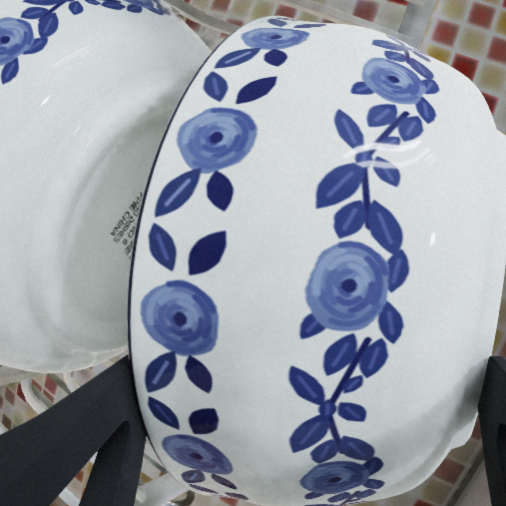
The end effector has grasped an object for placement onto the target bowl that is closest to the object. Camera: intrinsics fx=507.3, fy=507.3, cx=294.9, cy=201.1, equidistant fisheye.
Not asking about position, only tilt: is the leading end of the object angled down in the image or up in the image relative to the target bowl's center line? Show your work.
Leading end at (278, 261)
50 mm back along its center line: (432, 283)
If it were straight, that would be at (420, 326)
The difference has a component of 43.0 px up in the image
At about 3.32 px/mm, that's 43.0 / 3.32 = 13.0 mm
Its tail end leans asin(13.0 / 50) = 15° that way, so its leading end points down in the image
Final answer: down
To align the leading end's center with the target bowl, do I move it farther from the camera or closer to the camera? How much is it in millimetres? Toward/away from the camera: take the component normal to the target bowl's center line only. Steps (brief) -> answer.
Leading end at (278, 261), target bowl at (156, 228)
Gap along the axis ≈ 33.0 mm
Pushed straight on, it lands at (199, 222)
Its miss has a component of 35.5 px farther from the camera
Scale that way ≈ 1.57 px/mm
Offset = 35.5 / 1.57 = 22.6 mm
Final answer: closer, 22.6 mm
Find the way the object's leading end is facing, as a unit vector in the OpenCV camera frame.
[-0.93, -0.10, 0.36]
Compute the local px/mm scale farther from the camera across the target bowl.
1.8
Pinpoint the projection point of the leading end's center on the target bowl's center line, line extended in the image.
(243, 272)
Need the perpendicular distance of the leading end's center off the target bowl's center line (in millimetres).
23.9 mm
